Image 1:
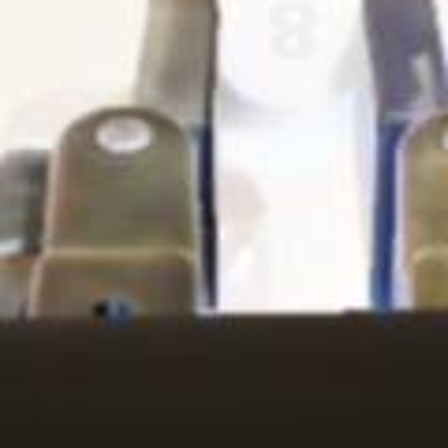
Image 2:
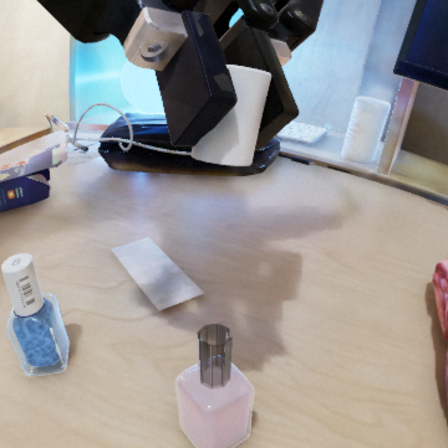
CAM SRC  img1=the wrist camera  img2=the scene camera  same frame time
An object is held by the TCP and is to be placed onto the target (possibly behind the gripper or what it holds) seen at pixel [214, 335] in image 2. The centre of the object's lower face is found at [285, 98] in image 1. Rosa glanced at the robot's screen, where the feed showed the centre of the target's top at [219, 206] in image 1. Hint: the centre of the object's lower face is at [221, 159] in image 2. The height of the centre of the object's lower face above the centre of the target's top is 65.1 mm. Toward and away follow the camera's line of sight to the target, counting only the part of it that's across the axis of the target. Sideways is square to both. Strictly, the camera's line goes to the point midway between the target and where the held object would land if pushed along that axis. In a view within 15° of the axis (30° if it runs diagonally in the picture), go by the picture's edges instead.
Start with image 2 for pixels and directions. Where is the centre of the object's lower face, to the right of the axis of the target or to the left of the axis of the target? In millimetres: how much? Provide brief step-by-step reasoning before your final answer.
Lower end at [221, 159], target at [214, 335]
Gap along the axis ≈ 65.1 mm
Pushed straight on, it lands at [212, 327]
Its miss has a component of 2.5 px left
Scale that way ≈ 2.63 px/mm
Offset = 2.5 / 2.63 = 1.0 mm
So: Left, 1.0 mm
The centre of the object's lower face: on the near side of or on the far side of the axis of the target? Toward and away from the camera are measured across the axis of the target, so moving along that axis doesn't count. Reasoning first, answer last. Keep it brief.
Image 2: lower end at [221, 159], target at [214, 335]
Image 1: lower end at [285, 98], target at [219, 206]
Let g be the gap along the axis, d the offset away from image 2's camera, and s the offset to the right in image 2
s ≈ -0.9 mm
In image 2 it looks 50.8 mm out along the axis: 0.74 g + 0.68 d = 50.8
In image 1 it looks 14.4 mm out along the axis: 0.29 g - 0.95 d + 0.1 s = 14.4
Solving: g = 64.6 mm, d = 4.5 mm
So: Far side
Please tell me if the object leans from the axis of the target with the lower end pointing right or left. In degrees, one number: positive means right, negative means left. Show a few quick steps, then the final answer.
Lower end at [221, 159]
20 mm back along its center line: [235, 93]
If it were straight, that would be at [228, 93]
The difference has a component of 6.6 px right
At about 3.66 px/mm, that's 6.6 / 3.66 = 1.8 mm
Its rear end leans asin(1.8 / 20) = 5° that way, so its lower end points left
So: -5
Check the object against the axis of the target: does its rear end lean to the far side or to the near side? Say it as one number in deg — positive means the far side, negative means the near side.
8
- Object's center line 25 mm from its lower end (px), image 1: [291, 37]
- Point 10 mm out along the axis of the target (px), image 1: [229, 189]
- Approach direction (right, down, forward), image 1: [-0.17, 0.31, 0.94]
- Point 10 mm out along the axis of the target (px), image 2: [215, 314]
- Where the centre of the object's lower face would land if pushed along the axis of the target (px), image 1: [208, 233]
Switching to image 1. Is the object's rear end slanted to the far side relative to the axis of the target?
No
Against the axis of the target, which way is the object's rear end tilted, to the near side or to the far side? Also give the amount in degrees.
Near side, 7°
